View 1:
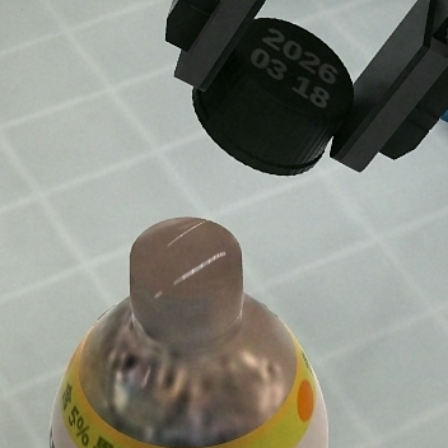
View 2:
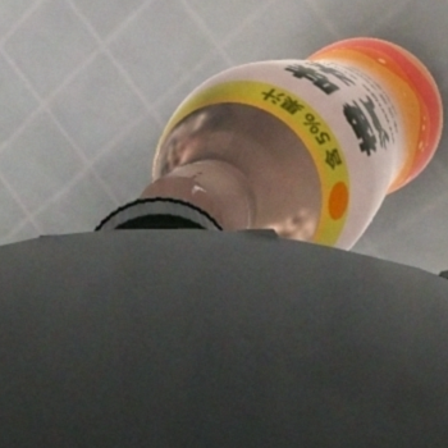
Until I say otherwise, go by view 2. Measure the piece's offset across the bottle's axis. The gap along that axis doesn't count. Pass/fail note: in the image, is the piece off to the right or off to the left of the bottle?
Off to the right
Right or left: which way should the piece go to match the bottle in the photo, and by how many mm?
Left, 15.3 mm
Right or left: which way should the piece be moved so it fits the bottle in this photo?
left
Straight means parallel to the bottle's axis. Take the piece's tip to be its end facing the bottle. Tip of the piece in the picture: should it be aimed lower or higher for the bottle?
higher
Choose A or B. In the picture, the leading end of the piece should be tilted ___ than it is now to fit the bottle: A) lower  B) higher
B
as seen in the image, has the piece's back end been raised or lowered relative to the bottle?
it's been raised.
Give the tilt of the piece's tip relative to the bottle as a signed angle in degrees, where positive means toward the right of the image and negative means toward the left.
-27°
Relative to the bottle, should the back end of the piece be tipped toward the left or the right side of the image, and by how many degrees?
Toward the left side, 27 degrees
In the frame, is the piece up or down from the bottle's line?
It's up from the line in the frame.
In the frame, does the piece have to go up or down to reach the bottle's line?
It has to go down in the frame.
